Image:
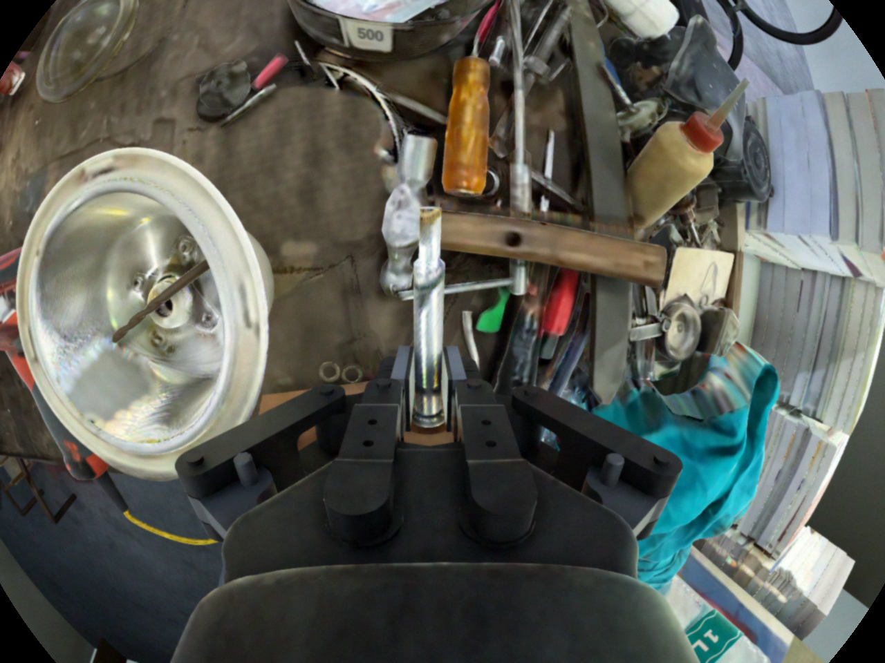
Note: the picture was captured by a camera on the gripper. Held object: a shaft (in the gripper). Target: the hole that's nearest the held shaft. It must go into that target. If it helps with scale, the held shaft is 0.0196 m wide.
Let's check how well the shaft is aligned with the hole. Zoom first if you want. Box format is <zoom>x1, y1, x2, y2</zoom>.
<zoom>320, 230, 560, 470</zoom>
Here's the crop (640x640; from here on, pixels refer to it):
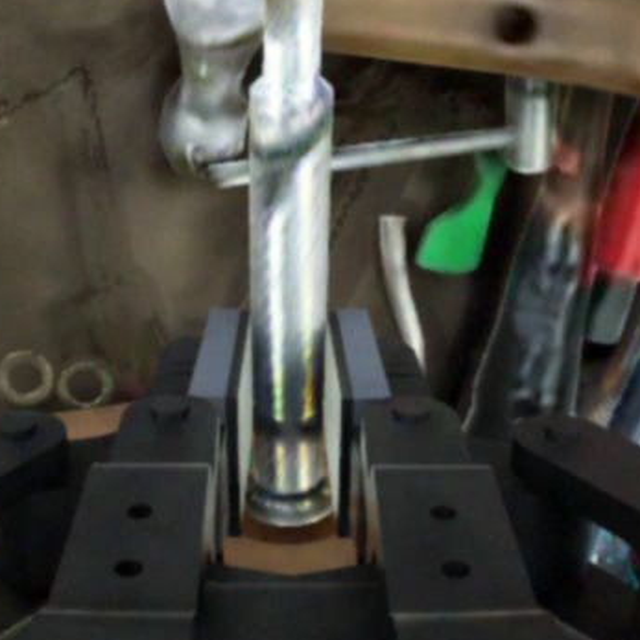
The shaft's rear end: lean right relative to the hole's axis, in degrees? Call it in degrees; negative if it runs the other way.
1
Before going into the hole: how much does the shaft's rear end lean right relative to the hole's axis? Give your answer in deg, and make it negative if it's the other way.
1
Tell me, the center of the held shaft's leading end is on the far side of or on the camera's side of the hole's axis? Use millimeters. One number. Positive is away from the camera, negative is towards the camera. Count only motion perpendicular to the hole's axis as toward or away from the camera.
0.3
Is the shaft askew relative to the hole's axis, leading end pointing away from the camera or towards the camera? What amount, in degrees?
Away, 13°
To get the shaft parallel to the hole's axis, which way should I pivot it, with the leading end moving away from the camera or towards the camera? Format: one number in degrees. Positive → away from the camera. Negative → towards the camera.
-13
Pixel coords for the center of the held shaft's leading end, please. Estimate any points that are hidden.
[287, 493]
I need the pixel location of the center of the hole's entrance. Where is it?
[288, 511]
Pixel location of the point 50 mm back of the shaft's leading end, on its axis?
[289, 245]
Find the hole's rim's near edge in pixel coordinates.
[289, 545]
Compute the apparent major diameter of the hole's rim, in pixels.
128 px
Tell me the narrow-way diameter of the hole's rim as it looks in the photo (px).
63 px
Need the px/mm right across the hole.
5.5
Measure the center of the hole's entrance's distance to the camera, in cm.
17.3 cm
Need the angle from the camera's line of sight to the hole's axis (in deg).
61°
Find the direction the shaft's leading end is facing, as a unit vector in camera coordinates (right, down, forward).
[-0.03, 0.89, 0.46]
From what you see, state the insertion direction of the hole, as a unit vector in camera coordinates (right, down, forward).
[0.00, 0.97, 0.25]
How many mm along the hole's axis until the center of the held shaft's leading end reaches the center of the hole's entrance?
3.7 mm
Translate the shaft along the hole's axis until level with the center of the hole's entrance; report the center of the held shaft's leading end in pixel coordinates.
[288, 510]
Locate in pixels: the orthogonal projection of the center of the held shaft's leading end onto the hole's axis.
[288, 493]
